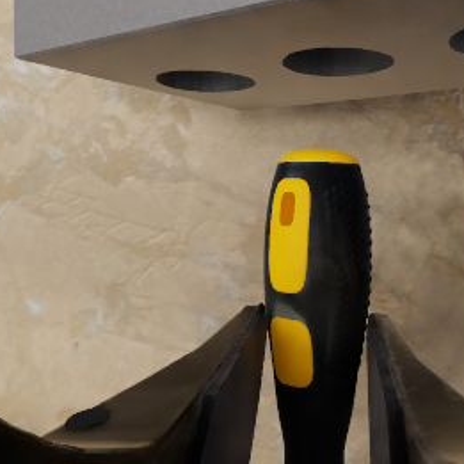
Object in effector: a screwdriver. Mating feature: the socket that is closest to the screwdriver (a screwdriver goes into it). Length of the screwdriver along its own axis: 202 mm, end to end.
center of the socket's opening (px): (338, 63)
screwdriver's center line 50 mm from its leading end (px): (316, 334)
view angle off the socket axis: 75°
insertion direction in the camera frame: [-0.01, -1.00, -0.01]
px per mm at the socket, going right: 3.6
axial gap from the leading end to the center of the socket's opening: 24.8 mm
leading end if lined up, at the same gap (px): (338, 151)
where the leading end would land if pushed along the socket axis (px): (318, 55)
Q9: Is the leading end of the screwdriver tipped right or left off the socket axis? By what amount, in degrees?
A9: right, 1°
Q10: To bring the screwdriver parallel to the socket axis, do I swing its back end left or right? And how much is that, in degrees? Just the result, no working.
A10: right, 1°
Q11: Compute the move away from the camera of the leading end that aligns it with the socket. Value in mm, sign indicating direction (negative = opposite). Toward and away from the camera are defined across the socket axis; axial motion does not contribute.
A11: 7.7
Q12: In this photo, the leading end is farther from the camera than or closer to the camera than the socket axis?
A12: closer
